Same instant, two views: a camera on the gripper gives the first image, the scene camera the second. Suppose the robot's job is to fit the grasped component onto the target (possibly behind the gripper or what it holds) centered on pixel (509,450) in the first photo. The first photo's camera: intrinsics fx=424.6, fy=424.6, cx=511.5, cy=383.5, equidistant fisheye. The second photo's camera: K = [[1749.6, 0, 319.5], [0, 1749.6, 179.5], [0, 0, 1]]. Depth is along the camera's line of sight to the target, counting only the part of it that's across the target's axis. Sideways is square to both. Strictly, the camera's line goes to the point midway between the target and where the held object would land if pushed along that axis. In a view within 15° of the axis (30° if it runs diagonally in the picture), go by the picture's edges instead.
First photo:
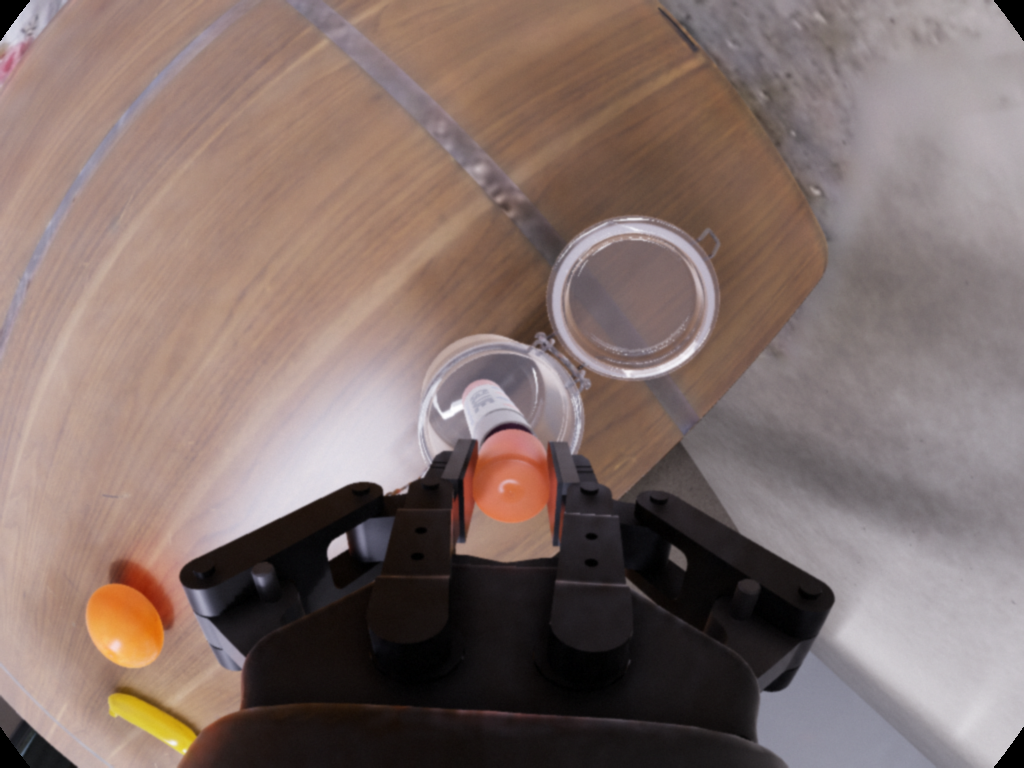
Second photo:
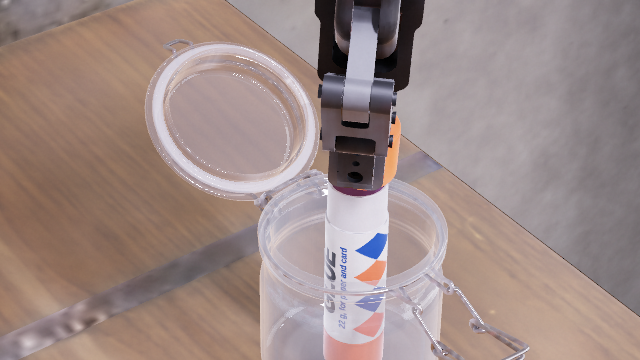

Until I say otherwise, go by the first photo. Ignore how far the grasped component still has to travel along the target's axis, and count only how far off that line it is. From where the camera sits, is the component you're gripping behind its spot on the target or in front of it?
Behind
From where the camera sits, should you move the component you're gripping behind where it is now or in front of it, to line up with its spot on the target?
In front
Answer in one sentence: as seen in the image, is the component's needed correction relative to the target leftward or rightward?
Its needed correction is rightward.
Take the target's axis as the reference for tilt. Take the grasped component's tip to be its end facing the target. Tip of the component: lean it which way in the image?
Left
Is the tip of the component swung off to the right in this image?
Yes.
